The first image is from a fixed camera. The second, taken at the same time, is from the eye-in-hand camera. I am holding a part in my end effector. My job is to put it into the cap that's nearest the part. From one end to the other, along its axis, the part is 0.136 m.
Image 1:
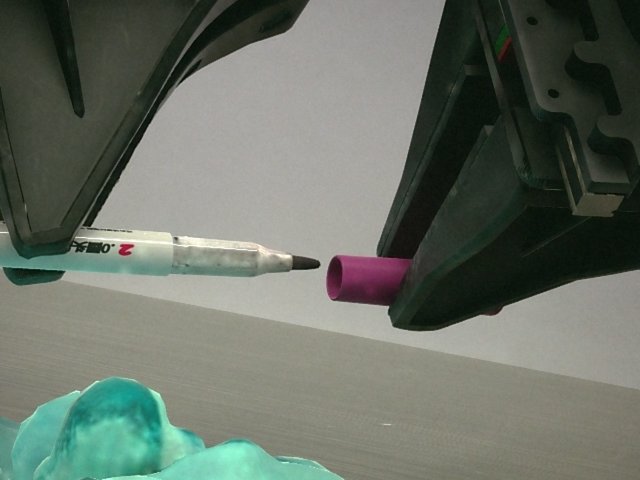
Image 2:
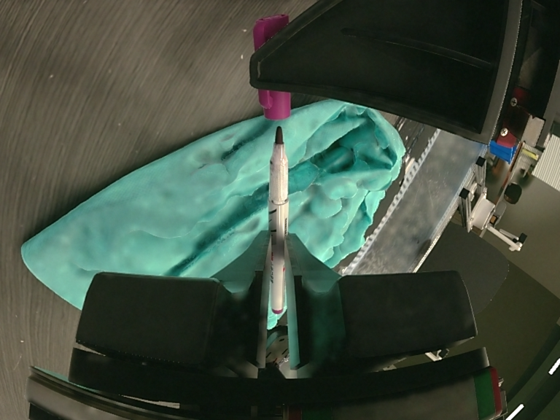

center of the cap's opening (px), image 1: (334, 277)
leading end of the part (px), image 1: (320, 264)
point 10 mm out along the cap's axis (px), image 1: (294, 274)
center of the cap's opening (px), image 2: (277, 115)
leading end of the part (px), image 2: (279, 126)
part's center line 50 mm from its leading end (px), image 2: (278, 220)
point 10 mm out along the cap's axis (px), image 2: (278, 138)
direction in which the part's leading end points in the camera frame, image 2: [0.01, -0.79, -0.62]
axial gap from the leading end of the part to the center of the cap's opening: 3 mm
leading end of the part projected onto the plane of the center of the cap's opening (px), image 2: (278, 118)
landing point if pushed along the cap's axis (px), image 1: (334, 265)

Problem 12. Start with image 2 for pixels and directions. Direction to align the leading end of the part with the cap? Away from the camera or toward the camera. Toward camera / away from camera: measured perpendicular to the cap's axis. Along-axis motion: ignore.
away

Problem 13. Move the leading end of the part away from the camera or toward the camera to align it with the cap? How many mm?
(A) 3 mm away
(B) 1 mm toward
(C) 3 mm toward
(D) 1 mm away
A

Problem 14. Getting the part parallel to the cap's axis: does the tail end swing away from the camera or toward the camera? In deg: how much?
0 degrees

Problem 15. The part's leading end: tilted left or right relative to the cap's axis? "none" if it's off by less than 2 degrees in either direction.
right

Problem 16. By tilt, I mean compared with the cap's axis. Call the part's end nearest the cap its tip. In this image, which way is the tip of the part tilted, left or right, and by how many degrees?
Right, 3 degrees
